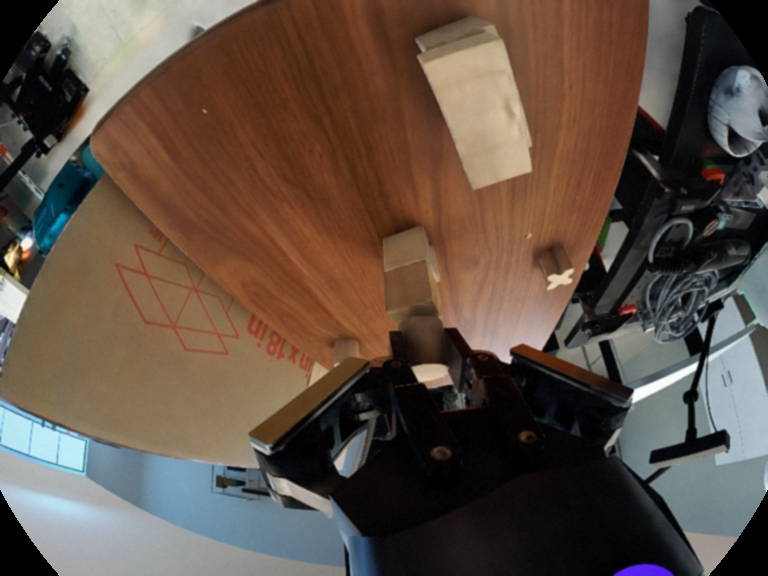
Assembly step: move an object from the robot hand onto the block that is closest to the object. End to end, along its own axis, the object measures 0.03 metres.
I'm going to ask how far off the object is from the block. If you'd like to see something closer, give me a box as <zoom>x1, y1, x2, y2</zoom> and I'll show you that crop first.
<zoom>350, 280, 480, 410</zoom>
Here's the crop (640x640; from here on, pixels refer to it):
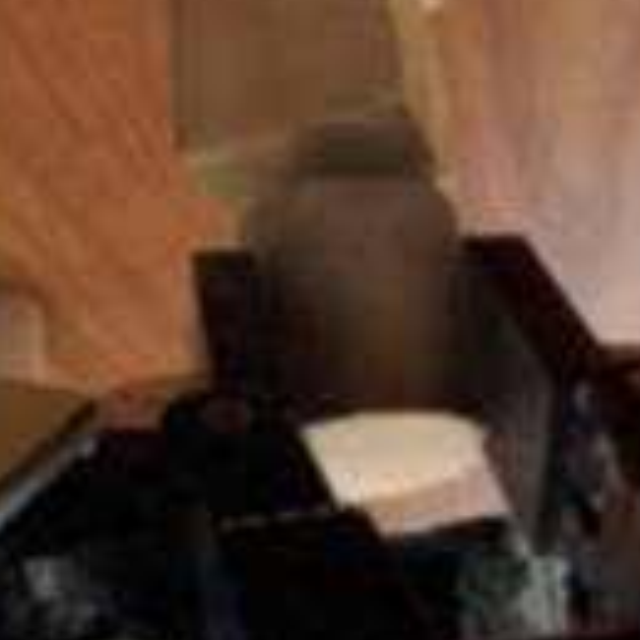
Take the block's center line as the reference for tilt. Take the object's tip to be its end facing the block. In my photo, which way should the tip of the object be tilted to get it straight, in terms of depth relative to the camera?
Toward the camera
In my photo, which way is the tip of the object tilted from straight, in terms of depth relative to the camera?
Away from the camera
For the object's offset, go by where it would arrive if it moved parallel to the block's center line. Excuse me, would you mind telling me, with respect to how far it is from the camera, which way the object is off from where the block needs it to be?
Too far from the camera
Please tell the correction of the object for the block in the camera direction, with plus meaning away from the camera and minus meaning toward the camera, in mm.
-2.5 mm
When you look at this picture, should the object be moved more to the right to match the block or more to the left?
left
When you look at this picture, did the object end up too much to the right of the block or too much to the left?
right
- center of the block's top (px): (324, 184)
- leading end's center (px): (345, 231)
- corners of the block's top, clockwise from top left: (171, 160), (406, 100), (463, 204), (255, 254)
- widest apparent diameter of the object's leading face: 229 px
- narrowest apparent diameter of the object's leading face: 111 px
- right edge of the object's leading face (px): (459, 216)
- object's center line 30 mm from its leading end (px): (372, 459)
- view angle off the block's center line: 62°
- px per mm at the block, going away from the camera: 3.7
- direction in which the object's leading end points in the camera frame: [-0.05, -0.80, 0.60]
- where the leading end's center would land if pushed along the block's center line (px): (340, 191)
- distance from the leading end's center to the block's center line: 3.1 mm
